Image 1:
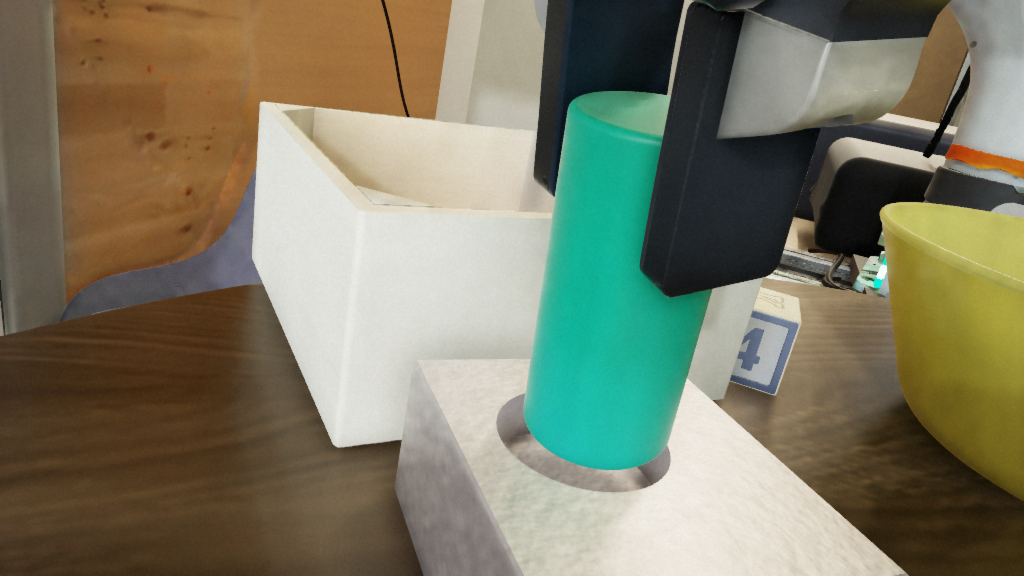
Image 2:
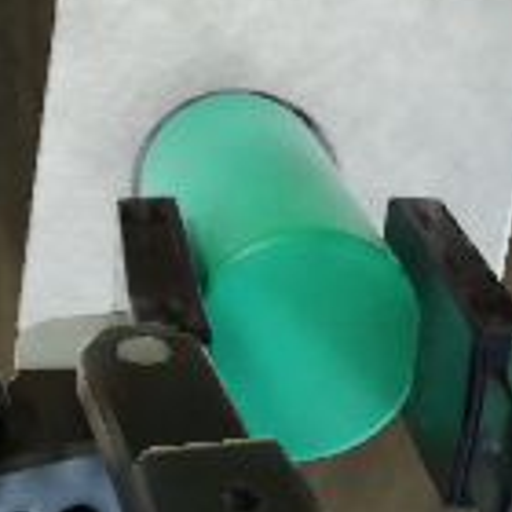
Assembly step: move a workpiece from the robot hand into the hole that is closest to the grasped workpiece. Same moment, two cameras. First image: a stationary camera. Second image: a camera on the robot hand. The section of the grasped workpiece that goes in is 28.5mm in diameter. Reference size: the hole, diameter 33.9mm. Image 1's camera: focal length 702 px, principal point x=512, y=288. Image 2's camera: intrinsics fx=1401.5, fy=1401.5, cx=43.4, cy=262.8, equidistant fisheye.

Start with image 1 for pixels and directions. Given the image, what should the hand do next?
Swing the workpiece's tail end 2 degrees right and 9 degrees away from the camera, pivoting on its leading end. Move the workpiece 2.4 mm toward the camera. Then push it straight in.

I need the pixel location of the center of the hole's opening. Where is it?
x=583, y=435

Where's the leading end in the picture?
x=595, y=420

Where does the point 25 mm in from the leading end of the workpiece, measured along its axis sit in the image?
x=618, y=309

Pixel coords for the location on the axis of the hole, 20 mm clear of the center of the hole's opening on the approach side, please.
x=607, y=342

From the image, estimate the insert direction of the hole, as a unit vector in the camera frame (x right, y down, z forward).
[-0.18, 0.92, 0.35]

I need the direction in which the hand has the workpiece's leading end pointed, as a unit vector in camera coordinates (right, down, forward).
[-0.10, 0.87, 0.48]

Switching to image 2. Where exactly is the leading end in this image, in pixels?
x=233, y=184

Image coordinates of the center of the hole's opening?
x=237, y=199

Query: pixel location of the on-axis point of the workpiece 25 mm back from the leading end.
x=255, y=241

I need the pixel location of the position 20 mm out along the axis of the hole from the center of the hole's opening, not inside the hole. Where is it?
x=243, y=226

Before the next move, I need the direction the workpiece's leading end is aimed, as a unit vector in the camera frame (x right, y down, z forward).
[0.01, -0.36, 0.93]

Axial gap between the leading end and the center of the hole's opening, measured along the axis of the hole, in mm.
2.4 mm

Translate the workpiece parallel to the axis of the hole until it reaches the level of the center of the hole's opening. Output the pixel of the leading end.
x=233, y=181

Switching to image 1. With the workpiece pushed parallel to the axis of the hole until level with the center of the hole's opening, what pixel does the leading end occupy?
x=592, y=431

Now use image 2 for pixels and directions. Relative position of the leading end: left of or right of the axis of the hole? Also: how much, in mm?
0.8 mm left

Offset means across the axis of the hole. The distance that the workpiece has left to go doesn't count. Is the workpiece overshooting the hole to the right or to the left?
left
